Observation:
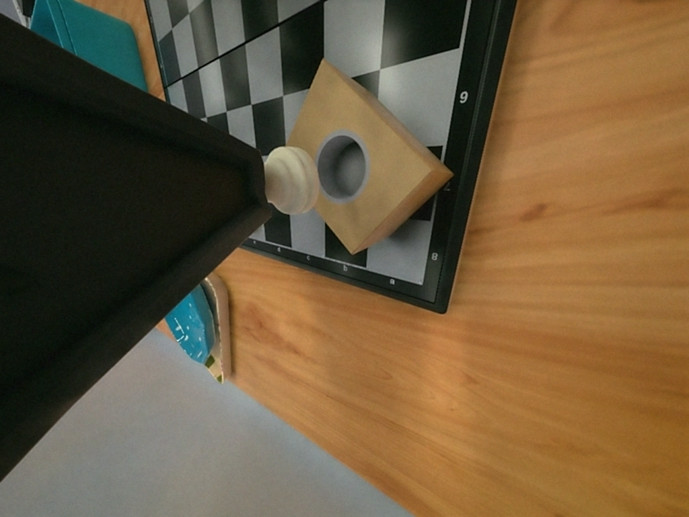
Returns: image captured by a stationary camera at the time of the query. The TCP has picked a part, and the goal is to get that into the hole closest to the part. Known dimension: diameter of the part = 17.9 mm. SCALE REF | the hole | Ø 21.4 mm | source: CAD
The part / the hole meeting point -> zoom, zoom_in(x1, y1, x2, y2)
zoom_in(220, 110, 400, 290)
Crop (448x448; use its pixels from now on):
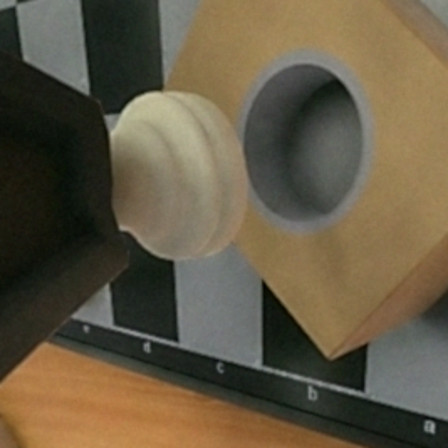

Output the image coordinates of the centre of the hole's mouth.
[298, 146]

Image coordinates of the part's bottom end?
[193, 179]

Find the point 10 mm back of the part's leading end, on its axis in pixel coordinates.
[119, 182]

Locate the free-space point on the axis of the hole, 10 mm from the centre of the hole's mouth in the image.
[254, 142]

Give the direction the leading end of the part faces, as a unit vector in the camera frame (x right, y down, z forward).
[0.60, -0.31, 0.74]

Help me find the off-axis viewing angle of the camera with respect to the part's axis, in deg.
49

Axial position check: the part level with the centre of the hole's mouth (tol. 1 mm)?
No

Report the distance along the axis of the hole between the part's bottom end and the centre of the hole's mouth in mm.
21 mm

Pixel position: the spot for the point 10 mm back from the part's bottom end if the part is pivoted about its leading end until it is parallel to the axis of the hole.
[122, 177]

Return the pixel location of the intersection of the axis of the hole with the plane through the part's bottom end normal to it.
[189, 135]

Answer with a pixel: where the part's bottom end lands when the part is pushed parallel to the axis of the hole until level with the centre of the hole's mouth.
[299, 180]

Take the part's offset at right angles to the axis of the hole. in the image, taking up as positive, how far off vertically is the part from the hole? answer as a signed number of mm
-5 mm

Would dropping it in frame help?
No

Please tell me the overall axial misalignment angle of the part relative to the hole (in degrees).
4
